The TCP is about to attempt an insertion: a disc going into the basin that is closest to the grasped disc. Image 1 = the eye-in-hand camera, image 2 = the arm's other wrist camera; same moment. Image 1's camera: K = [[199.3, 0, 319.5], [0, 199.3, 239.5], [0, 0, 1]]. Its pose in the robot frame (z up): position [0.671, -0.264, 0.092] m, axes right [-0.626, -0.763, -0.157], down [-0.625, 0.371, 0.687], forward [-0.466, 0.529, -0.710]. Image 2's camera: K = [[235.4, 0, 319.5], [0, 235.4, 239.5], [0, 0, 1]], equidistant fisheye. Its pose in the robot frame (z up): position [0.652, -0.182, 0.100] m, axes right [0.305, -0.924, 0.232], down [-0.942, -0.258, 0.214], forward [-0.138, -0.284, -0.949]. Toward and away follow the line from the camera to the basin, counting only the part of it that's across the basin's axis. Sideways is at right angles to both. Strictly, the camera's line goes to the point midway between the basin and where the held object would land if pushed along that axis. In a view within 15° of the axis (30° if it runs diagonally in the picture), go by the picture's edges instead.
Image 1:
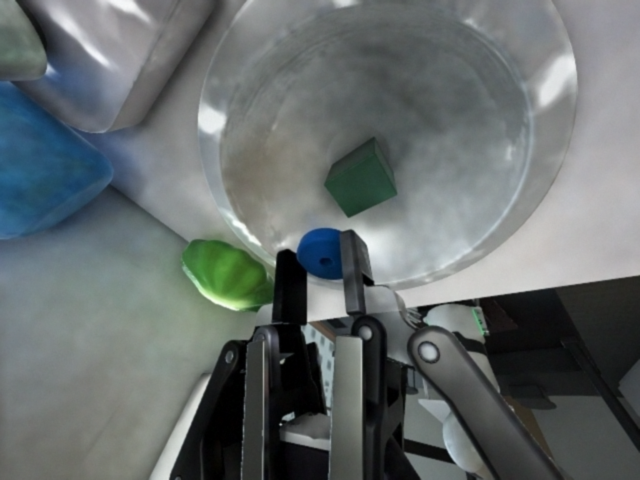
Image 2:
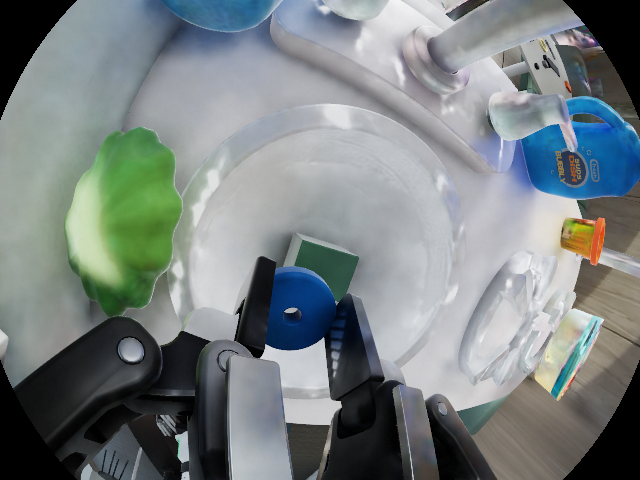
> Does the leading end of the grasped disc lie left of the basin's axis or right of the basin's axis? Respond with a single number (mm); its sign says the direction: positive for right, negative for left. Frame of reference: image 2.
-25.3
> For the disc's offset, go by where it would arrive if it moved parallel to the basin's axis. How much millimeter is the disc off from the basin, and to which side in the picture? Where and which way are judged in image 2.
25.3 mm to the left
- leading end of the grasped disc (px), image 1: (329, 249)
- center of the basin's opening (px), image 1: (353, 208)
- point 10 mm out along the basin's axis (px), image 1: (353, 219)
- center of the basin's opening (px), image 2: (342, 283)
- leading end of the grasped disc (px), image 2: (289, 304)
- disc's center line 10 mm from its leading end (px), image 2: (292, 316)
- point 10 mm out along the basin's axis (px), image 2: (349, 292)
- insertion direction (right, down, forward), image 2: [-0.23, -0.21, 0.95]
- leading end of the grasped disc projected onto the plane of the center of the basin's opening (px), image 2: (287, 295)
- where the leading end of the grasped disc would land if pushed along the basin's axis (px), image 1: (331, 238)
